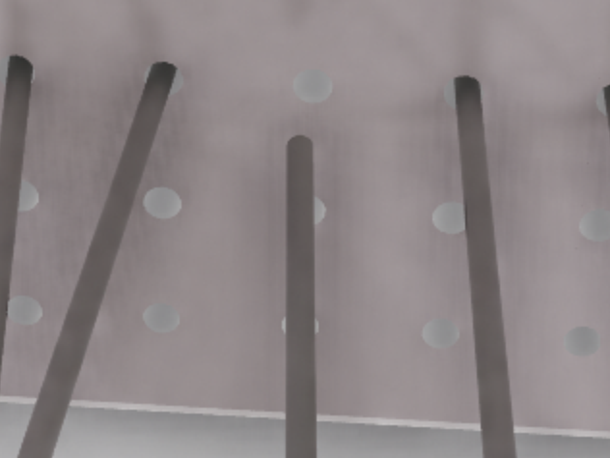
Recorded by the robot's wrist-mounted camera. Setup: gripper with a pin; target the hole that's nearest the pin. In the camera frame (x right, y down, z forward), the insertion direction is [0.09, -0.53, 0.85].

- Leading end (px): (299, 139)
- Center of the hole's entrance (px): (312, 86)
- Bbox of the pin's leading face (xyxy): [286, 129, 313, 150]
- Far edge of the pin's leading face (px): (298, 150)
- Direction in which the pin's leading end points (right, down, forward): [0.03, -0.66, 0.76]
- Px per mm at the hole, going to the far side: 13.2
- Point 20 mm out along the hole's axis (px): (294, 257)
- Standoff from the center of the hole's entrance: 6.9 mm
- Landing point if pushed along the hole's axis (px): (306, 85)

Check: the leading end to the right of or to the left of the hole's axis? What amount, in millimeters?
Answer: 0.4 mm left

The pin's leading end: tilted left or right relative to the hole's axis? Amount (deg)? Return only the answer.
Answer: 4 deg left

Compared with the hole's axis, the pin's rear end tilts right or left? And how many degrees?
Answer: 4 deg right

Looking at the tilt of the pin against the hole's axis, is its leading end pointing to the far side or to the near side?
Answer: Near side

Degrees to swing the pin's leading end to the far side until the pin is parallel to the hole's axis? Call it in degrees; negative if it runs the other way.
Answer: 9

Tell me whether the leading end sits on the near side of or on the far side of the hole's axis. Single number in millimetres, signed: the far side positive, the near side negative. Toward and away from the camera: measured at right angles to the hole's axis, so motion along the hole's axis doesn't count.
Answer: 0.0
